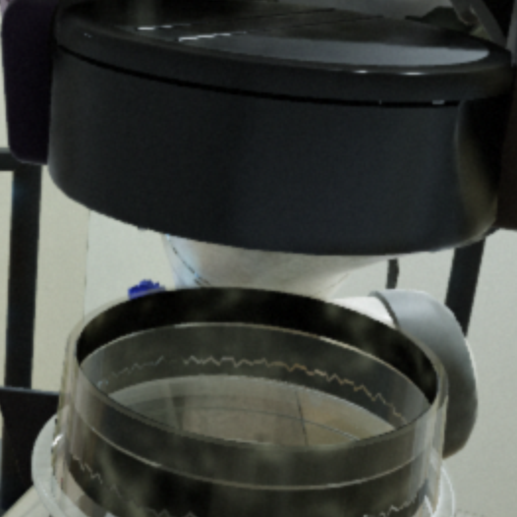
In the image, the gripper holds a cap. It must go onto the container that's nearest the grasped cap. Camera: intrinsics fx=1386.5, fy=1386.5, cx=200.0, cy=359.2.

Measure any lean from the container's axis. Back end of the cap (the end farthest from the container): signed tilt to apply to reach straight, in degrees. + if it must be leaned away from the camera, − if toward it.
-4°
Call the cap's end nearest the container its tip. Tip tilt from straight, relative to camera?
4° toward the camera.
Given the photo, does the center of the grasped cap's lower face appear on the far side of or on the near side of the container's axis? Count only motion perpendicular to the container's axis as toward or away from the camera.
Far side
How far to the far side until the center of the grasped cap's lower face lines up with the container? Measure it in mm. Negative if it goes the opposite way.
-4
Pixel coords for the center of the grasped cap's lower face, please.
[270, 188]
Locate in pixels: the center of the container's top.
[257, 357]
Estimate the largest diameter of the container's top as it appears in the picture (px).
389
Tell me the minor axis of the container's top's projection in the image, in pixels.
164
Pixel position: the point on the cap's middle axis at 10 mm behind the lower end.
[280, 108]
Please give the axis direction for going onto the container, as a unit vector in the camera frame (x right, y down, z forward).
[-0.09, 0.90, 0.43]
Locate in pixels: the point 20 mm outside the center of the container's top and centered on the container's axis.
[274, 207]
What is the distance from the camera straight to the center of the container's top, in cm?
17.6 cm
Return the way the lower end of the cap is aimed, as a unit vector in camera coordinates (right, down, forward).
[-0.09, 0.93, 0.36]
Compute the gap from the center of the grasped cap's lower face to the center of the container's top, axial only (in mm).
21
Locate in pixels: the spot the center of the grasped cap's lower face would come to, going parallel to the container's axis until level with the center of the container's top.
[253, 344]
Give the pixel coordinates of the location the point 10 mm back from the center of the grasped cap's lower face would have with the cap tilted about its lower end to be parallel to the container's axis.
[280, 109]
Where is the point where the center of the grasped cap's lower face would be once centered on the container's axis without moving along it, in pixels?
[275, 199]
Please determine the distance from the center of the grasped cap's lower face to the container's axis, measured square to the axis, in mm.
4
